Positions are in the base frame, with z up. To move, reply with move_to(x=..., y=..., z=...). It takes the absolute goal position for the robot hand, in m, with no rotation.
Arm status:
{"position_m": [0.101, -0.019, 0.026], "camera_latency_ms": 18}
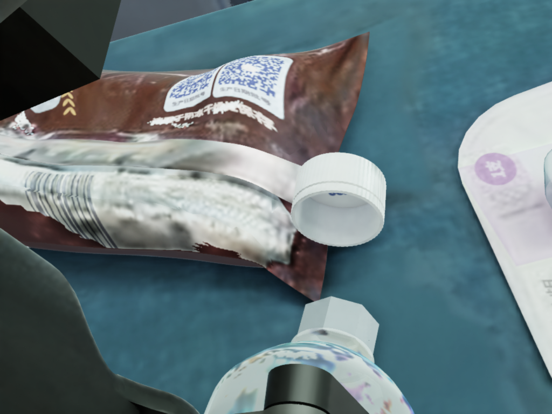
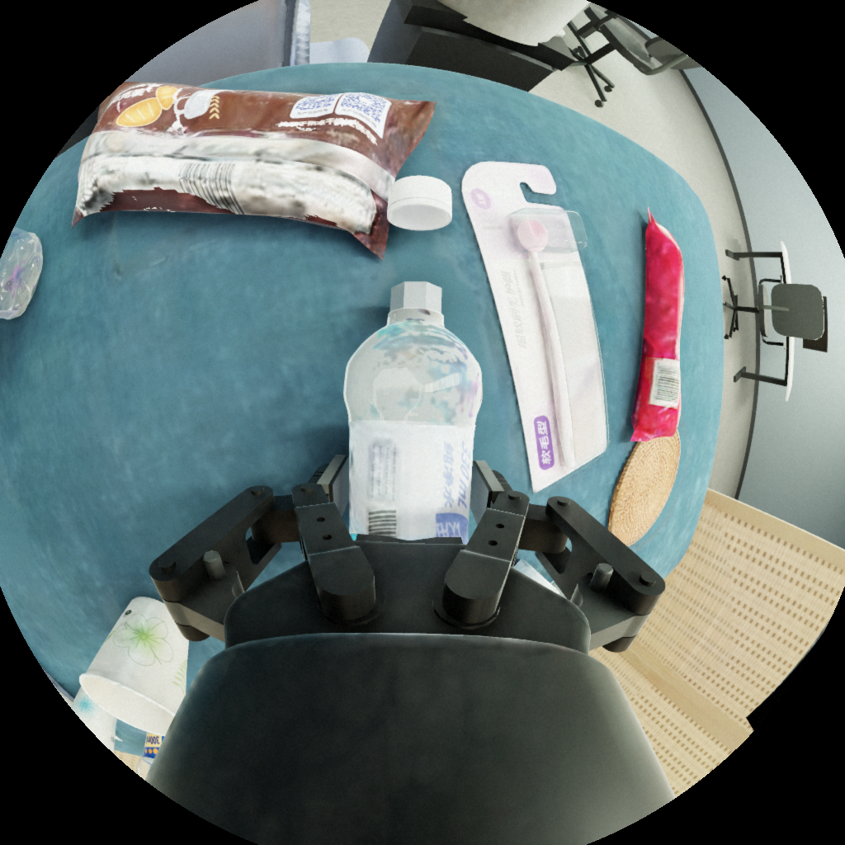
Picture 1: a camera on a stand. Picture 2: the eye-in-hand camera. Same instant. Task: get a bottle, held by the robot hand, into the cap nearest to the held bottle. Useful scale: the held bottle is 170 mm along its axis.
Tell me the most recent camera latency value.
18 ms
